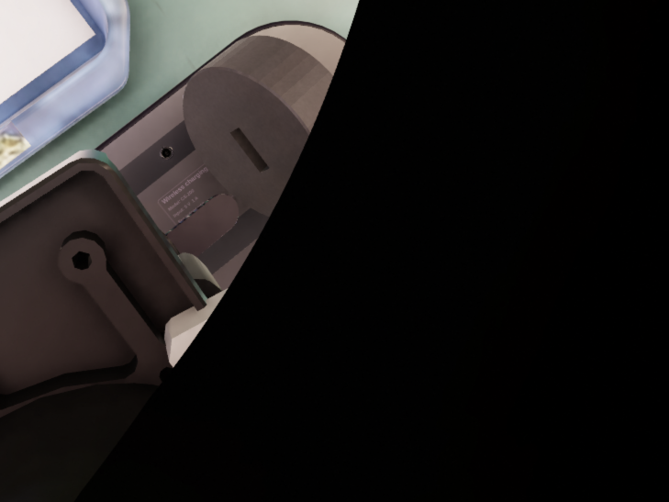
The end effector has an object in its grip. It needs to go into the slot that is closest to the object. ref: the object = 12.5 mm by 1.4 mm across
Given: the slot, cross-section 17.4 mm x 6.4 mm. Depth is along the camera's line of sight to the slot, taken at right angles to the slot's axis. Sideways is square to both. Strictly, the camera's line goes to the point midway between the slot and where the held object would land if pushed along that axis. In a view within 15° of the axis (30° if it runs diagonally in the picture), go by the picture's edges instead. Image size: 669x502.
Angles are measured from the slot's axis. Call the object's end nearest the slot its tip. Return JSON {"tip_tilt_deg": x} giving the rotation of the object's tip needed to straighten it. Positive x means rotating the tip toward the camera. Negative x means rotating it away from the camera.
{"tip_tilt_deg": -5}

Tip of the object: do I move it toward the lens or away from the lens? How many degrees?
Away from the lens, 5°

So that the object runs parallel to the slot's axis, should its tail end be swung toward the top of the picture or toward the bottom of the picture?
down

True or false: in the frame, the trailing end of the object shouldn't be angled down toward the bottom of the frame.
False
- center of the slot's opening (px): [249, 150]
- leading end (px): [234, 201]
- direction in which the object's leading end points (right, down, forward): [0.70, -0.60, 0.39]
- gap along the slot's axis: 16.3 mm
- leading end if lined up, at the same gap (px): [219, 178]
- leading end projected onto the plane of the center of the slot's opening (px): [264, 173]
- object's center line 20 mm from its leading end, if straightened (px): [195, 239]
